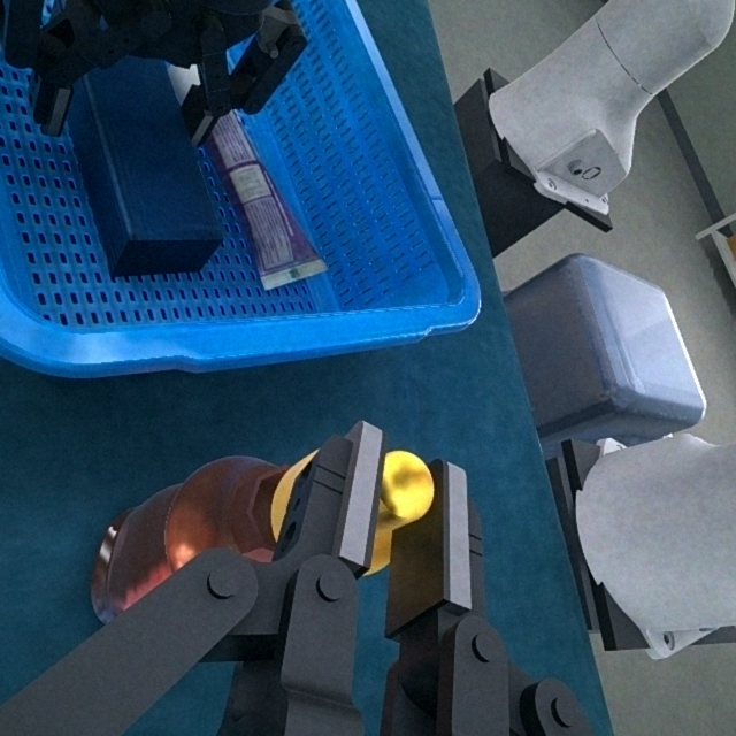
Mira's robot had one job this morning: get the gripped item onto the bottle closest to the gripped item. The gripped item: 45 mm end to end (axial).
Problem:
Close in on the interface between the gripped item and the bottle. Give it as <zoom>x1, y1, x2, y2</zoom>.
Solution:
<zoom>170, 360, 540, 730</zoom>
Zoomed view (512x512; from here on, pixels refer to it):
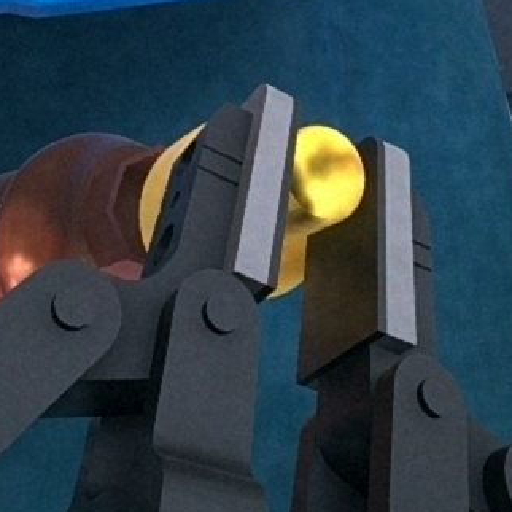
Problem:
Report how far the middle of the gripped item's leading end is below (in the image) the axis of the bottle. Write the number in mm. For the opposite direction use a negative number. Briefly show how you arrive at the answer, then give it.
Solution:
Leading end at [218, 216], bottle at [165, 209]
Gap along the axis ≈ 19.4 mm
Pushed straight on, it lands at [172, 233]
Its miss has a component of 25.4 px toward the bottom of the picture
Scale that way ≈ 4.47 px/mm
Offset = 25.4 / 4.47 = 5.7 mm
Final answer: 5.7
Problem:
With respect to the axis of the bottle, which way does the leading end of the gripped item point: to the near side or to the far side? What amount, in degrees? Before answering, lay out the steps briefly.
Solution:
If it were straight, the gripped item would be seen about 35° from end-on
It's seen about 25° from end-on
Its back end leans 35 - 25 = 10° to the near side, so its leading end points to the far side
Final answer: far side, 10°
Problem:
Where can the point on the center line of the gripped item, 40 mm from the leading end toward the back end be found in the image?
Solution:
[310, 178]
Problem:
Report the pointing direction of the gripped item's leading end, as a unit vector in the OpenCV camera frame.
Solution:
[-0.45, 0.37, 0.81]
